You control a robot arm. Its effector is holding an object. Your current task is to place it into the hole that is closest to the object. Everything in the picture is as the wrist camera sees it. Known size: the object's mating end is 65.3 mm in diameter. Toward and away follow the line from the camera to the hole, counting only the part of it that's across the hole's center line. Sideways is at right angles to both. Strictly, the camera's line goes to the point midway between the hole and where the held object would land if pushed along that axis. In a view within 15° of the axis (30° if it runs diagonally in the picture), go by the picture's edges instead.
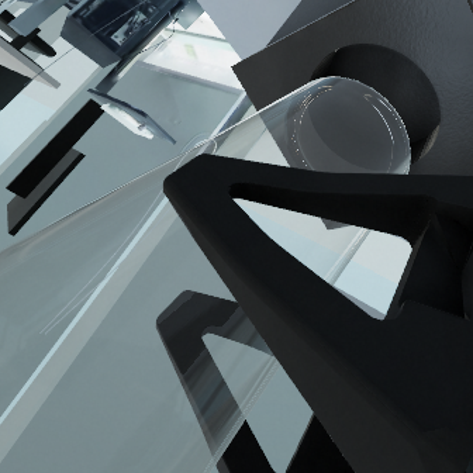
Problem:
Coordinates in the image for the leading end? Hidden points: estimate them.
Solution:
(346, 141)
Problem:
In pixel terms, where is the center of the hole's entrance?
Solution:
(369, 111)
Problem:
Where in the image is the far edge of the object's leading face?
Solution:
(317, 180)
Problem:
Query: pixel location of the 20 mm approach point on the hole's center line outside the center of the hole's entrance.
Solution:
(355, 130)
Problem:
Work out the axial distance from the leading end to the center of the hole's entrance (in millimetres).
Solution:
11.3 mm
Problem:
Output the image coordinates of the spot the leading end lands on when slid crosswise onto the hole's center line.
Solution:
(362, 121)
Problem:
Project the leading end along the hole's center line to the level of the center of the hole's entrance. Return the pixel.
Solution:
(354, 130)
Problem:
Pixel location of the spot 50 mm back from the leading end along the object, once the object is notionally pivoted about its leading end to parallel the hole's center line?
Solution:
(298, 205)
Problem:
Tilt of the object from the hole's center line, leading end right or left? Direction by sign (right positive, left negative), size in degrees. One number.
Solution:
7
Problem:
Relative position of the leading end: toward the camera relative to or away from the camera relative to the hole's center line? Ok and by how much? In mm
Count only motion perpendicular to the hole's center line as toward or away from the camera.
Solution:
Away, 14.0 mm
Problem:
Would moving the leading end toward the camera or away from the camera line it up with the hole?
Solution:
Toward
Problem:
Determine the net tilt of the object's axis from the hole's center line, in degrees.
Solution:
7°
